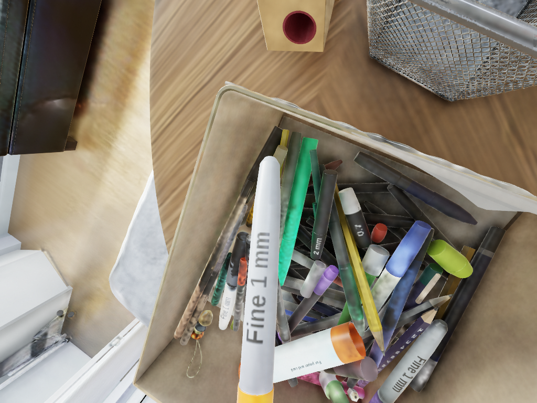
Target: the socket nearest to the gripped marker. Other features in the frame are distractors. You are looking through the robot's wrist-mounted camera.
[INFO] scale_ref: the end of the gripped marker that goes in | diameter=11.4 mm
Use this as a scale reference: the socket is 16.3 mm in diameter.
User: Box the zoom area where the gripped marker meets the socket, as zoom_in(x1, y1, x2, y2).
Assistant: zoom_in(170, 0, 500, 330)
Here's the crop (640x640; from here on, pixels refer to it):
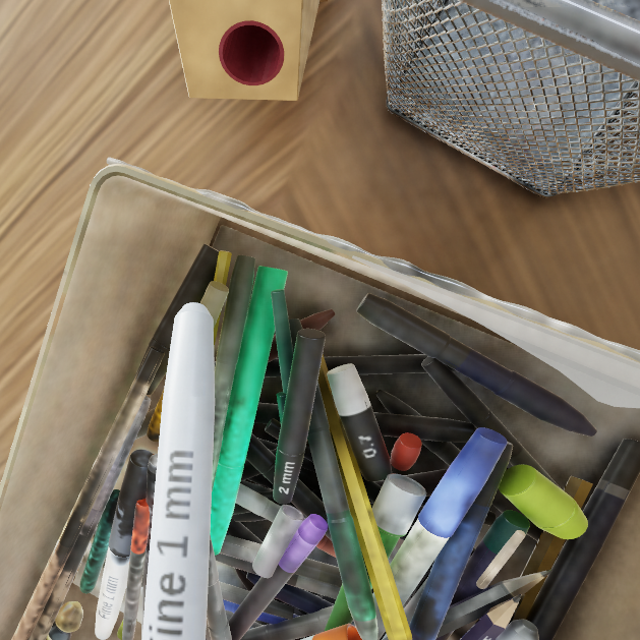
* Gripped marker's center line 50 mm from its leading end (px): (180, 539)
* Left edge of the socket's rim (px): (222, 47)
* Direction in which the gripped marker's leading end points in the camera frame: [0.06, -0.97, 0.23]
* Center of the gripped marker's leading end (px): (194, 306)
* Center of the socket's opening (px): (251, 55)
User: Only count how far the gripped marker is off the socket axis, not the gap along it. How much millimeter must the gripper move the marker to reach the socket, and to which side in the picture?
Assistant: 1.8 mm to the left
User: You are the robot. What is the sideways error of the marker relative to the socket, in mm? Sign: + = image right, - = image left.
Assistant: +1.8 mm
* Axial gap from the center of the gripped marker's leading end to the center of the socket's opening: 79.9 mm
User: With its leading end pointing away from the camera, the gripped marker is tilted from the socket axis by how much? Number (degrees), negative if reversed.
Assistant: 1
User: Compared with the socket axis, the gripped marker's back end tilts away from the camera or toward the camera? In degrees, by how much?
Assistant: Toward, 1 degree
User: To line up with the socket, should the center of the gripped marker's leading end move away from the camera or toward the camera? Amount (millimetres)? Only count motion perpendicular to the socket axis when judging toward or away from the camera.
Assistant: Away, 7.1 mm
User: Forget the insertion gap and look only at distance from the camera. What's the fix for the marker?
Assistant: Move it away from the camera.
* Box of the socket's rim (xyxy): [222, 25, 280, 82]
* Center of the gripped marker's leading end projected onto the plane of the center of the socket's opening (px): (263, 32)
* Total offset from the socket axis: 7.3 mm
